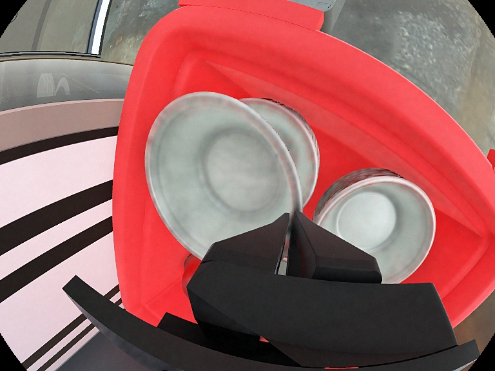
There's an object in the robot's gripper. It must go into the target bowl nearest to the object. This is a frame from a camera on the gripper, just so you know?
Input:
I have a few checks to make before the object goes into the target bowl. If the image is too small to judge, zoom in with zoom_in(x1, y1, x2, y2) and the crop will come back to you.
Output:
zoom_in(180, 70, 380, 270)
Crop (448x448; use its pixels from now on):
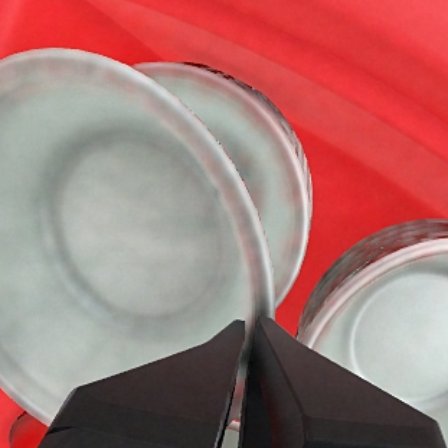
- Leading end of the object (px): (133, 232)
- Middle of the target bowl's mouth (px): (153, 218)
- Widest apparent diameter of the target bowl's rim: 274 px
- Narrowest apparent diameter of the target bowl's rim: 251 px
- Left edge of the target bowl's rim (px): (36, 209)
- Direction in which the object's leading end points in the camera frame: [0.47, -0.35, 0.81]
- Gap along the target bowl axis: 27.6 mm
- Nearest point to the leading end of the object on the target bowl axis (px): (131, 232)
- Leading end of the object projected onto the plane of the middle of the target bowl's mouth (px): (155, 218)
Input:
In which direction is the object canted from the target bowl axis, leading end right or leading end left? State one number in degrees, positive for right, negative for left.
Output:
+7.7
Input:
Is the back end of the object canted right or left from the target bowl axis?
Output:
Left
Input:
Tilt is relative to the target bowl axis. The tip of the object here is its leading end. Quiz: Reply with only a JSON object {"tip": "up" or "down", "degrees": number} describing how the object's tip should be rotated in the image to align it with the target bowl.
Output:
{"tip": "down", "degrees": 4.1}
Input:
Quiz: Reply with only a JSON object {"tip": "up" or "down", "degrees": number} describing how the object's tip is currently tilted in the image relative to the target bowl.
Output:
{"tip": "up", "degrees": 4.1}
